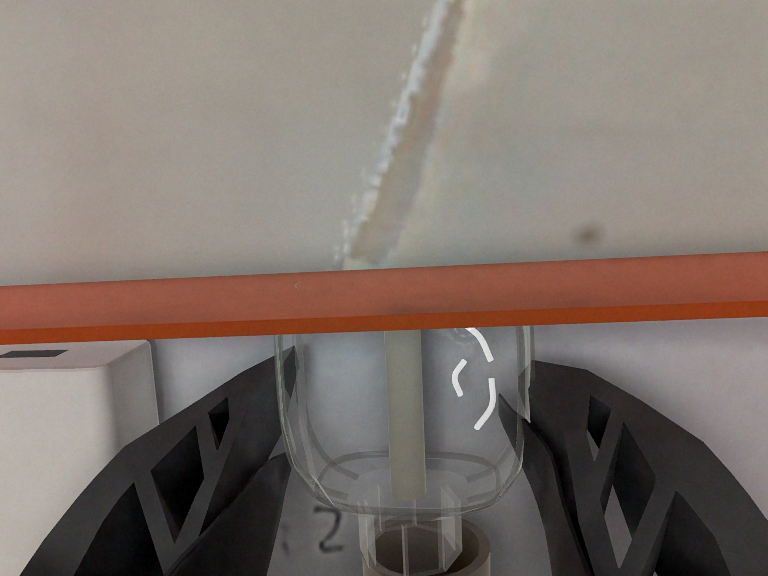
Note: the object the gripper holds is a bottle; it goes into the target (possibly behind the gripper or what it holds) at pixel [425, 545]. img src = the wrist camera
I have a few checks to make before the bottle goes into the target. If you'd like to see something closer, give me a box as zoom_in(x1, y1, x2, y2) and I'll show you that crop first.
zoom_in(220, 156, 640, 576)
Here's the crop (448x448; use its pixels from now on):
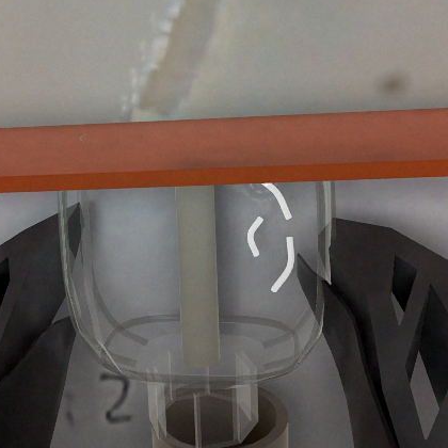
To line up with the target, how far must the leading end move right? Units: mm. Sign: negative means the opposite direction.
2.9
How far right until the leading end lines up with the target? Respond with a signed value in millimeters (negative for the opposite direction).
2.9
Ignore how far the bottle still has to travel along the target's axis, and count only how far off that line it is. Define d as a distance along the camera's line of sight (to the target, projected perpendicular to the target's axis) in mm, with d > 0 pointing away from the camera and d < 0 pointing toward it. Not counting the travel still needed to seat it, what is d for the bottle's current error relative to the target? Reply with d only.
-1.6
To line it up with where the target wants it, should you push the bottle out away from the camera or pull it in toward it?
Push out
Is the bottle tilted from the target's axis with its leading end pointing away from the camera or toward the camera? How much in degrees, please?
toward, 1°
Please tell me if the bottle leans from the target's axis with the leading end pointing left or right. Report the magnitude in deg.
0°
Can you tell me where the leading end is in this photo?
(203, 419)
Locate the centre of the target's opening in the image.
(218, 415)
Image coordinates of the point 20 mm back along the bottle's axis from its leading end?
(199, 315)
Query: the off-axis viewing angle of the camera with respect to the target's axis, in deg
59°
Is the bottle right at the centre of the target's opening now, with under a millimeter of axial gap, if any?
yes
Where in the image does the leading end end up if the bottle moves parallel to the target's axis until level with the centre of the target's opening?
(203, 420)
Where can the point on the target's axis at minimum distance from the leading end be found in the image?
(218, 414)
